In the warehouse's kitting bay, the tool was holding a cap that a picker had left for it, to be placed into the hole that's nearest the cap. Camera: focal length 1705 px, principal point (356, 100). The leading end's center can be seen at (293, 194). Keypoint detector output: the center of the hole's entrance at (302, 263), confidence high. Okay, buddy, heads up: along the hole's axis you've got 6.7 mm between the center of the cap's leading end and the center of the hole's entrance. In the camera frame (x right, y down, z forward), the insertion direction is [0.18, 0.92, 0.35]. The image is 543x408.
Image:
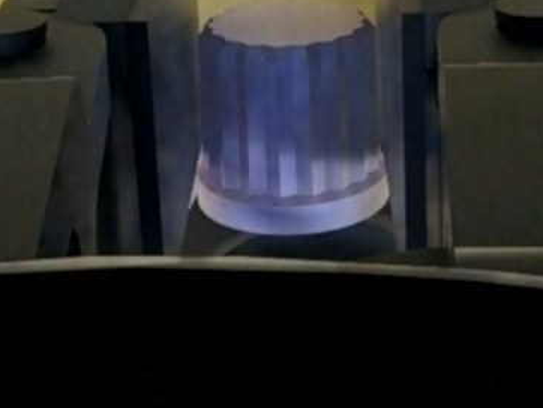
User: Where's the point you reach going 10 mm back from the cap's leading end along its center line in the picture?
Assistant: (289, 89)
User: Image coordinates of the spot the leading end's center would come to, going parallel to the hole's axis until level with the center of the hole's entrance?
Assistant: (308, 260)
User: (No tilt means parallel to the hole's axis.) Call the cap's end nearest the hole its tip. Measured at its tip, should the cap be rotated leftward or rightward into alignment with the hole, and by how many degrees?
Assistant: Rightward, 9°
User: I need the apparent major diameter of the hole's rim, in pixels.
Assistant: 198
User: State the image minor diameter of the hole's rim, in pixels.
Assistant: 86
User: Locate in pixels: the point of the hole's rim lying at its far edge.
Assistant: (294, 223)
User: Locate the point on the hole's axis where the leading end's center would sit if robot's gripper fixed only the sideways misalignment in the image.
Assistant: (288, 197)
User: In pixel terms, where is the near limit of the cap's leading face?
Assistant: (302, 234)
